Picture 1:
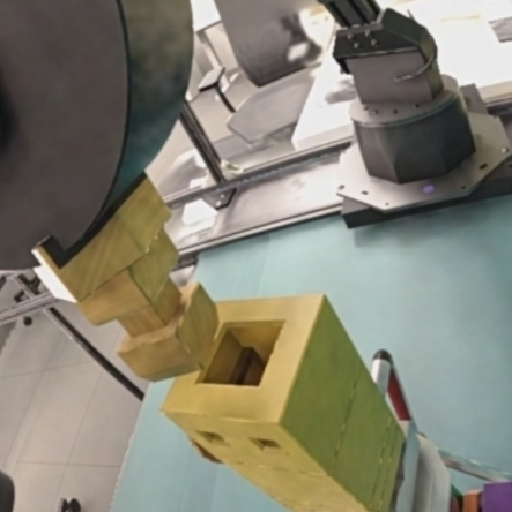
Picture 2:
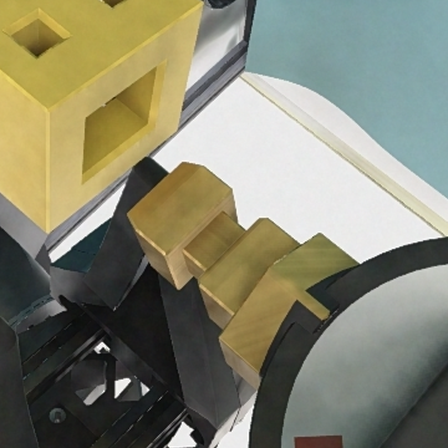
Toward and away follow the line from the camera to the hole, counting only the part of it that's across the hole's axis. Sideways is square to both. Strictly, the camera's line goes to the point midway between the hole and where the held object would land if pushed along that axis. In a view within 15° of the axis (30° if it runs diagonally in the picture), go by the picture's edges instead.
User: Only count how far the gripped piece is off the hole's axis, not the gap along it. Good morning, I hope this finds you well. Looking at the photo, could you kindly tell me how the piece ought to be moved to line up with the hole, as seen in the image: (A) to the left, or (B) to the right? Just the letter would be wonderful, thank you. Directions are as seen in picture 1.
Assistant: B

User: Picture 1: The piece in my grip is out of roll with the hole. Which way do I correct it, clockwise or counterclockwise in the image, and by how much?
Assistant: Clockwise, by 15°.

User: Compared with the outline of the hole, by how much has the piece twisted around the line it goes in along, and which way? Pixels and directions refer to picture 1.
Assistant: Anticlockwise, 15°.

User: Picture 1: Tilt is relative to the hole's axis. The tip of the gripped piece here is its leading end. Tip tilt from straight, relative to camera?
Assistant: 7° toward the camera.

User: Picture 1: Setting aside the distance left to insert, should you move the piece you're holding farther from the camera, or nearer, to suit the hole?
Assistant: Farther

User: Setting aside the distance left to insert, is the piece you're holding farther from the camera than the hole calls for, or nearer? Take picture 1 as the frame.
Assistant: Nearer

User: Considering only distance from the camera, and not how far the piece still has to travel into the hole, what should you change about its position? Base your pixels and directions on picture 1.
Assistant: Move it farther from the camera

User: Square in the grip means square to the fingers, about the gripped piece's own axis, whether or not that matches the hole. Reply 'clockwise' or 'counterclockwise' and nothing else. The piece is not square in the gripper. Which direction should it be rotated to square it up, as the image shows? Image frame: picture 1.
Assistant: clockwise
